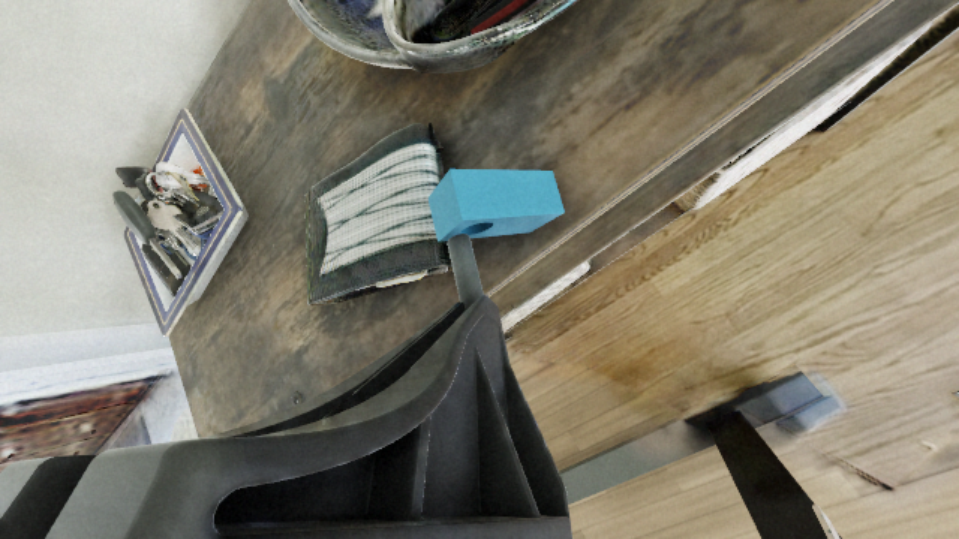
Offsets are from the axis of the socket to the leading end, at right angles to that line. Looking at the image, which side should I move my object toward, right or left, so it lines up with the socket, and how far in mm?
Right, 9 mm

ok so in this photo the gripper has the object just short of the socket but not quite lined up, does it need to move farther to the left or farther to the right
farther to the right

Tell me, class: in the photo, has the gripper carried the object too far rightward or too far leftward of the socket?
It has carried it too far leftward.
